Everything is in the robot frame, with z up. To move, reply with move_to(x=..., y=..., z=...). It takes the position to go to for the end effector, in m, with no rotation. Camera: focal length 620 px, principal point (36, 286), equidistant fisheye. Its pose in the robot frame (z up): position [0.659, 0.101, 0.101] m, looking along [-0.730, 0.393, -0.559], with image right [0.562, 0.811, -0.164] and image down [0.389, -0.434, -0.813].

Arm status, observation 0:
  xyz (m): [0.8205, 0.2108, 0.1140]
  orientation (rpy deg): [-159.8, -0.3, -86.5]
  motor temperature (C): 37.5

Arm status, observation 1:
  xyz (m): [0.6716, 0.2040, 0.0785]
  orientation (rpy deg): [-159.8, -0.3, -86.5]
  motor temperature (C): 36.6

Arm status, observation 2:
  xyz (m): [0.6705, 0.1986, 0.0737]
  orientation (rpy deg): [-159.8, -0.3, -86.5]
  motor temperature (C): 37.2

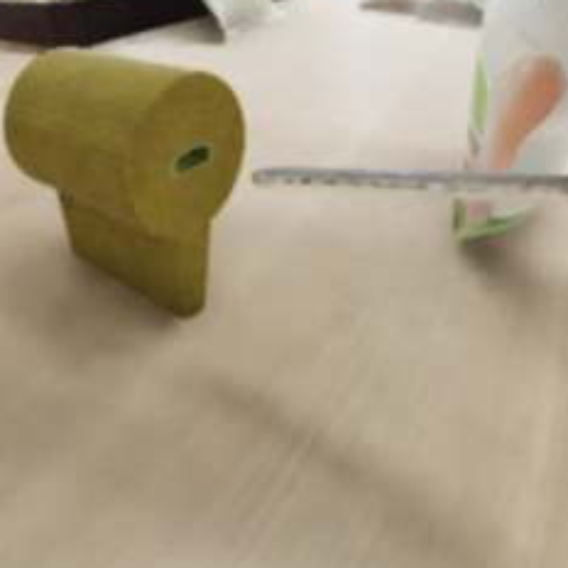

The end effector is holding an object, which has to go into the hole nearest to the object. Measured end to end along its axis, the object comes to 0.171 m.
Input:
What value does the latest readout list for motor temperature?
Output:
37.2 C
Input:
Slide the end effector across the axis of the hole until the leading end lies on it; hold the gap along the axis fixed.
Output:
move_to(x=0.6705, y=0.1995, z=0.0719)
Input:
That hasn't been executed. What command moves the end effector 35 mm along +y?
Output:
move_to(x=0.6705, y=0.2336, z=0.0737)
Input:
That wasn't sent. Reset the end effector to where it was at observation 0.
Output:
move_to(x=0.8205, y=0.2108, z=0.1140)
